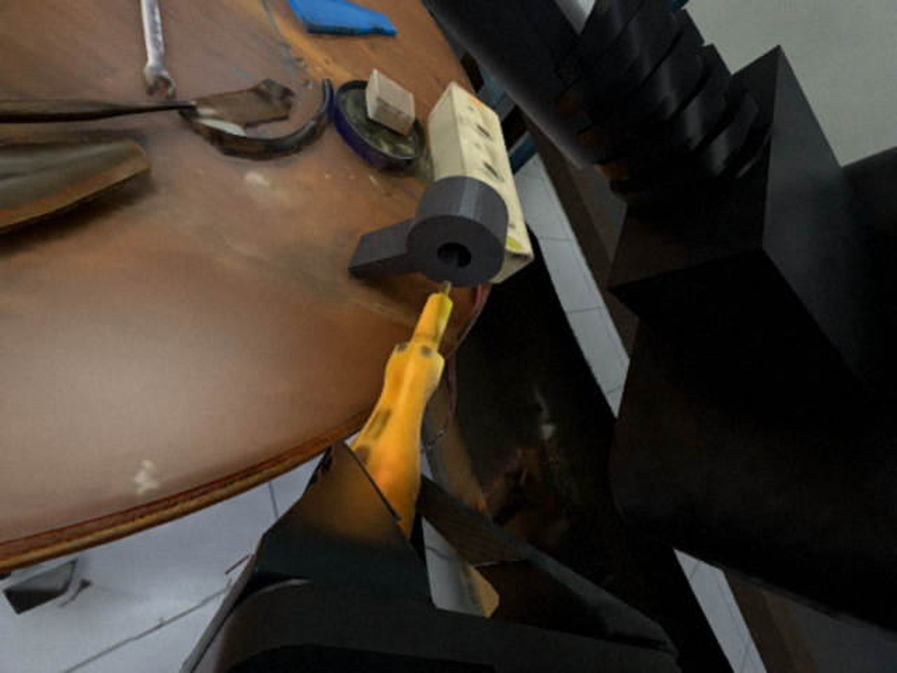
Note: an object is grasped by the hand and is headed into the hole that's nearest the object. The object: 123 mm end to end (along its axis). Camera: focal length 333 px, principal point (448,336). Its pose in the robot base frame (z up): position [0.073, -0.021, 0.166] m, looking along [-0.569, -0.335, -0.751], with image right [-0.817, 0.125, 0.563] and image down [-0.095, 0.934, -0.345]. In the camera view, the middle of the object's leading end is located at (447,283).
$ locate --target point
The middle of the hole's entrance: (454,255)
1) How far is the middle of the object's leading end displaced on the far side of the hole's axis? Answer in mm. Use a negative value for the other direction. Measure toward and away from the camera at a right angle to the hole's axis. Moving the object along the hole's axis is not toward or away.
-0.1
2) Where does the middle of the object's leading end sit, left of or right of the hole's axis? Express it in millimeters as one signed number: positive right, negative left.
-0.3
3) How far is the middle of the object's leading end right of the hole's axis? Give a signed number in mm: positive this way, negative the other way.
-0.3
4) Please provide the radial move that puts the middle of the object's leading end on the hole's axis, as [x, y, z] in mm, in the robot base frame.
[-0.3, 0.1, 0.1]
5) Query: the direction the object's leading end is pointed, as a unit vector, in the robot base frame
[-0.43, -0.90, 0.05]
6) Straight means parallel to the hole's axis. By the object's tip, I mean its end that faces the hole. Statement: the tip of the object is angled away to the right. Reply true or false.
true
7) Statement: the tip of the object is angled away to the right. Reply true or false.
true
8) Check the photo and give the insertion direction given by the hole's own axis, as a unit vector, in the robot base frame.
[-0.35, -0.94, 0.00]
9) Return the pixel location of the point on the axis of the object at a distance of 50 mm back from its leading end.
(412,378)
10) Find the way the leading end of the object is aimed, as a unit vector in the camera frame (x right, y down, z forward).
[0.27, -0.82, 0.51]
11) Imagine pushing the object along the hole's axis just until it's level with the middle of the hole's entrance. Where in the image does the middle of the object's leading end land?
(453,255)
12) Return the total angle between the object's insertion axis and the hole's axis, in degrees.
6°
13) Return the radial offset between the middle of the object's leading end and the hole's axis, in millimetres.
0.3 mm
